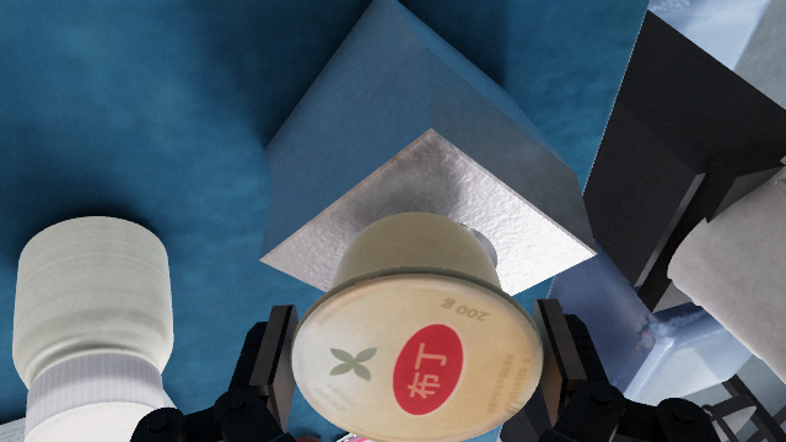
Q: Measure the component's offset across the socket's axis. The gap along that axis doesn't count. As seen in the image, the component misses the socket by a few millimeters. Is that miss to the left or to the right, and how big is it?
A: To the left, 2.9 mm
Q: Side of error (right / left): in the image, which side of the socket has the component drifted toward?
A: Left
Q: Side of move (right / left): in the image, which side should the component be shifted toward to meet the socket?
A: Right
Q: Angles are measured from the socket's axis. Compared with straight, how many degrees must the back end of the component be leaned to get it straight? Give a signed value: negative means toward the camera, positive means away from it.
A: +16.3°
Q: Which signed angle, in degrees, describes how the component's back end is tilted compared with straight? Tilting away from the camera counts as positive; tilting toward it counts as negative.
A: -16.3°
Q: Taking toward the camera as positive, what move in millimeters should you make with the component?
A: -20.8 mm
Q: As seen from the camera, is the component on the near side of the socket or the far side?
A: near
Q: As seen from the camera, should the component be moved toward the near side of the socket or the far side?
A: far
